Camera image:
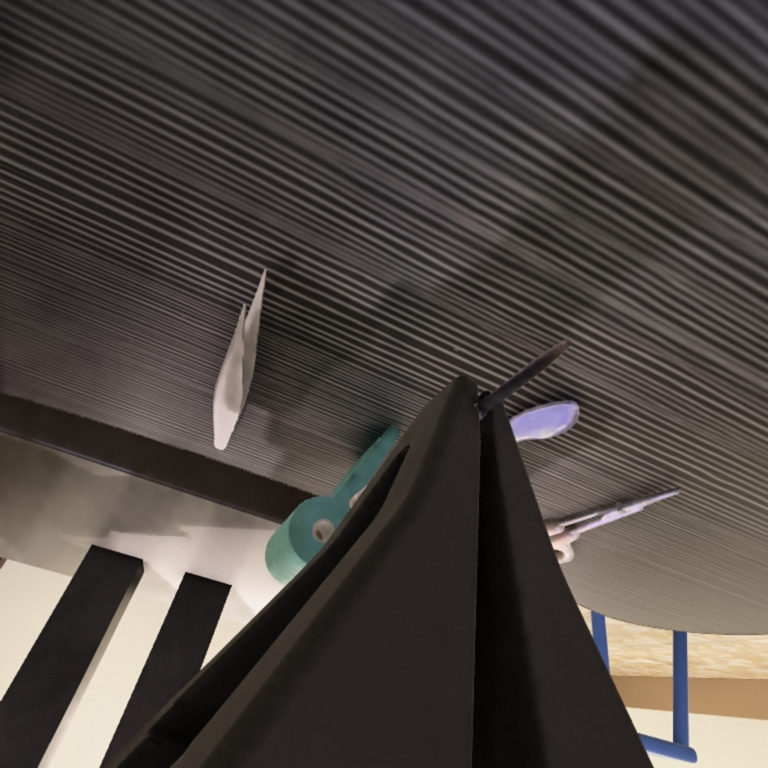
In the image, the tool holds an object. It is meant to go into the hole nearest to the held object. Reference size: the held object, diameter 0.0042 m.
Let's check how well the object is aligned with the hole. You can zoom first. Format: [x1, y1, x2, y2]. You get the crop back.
[300, 480, 400, 580]
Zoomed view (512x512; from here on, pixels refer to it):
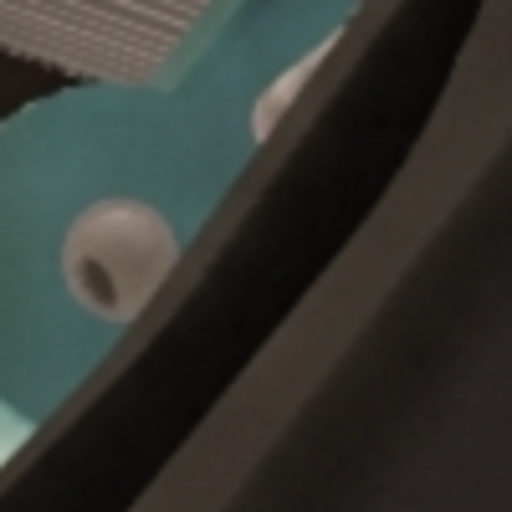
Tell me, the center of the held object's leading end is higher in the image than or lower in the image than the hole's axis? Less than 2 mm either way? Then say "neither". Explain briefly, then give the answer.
Leading end at (290, 125), hole at (121, 259)
Gap along the axis ≈ 22.0 mm
Pushed straight in, it lands at (154, 235)
Its miss has a component of 26.9 px up in the image
Scale that way ≈ 18.25 px/mm
Offset = 26.9 / 18.25 = 1.5 mm
Answer: neither
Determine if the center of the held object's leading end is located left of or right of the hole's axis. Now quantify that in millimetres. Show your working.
Leading end at (290, 125), hole at (121, 259)
Gap along the axis ≈ 22.0 mm
Pushed straight in, it lands at (154, 235)
Its miss has a component of 31.0 px right
Scale that way ≈ 17.28 px/mm
Offset = 31.0 / 17.28 = 1.8 mm
Answer: right, 1.8 mm
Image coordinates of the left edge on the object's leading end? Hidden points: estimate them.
(249, 120)
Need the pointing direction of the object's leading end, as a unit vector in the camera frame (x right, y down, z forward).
[-0.40, 0.48, 0.78]
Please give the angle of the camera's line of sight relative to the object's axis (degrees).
25°
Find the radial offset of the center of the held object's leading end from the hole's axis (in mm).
2.3 mm
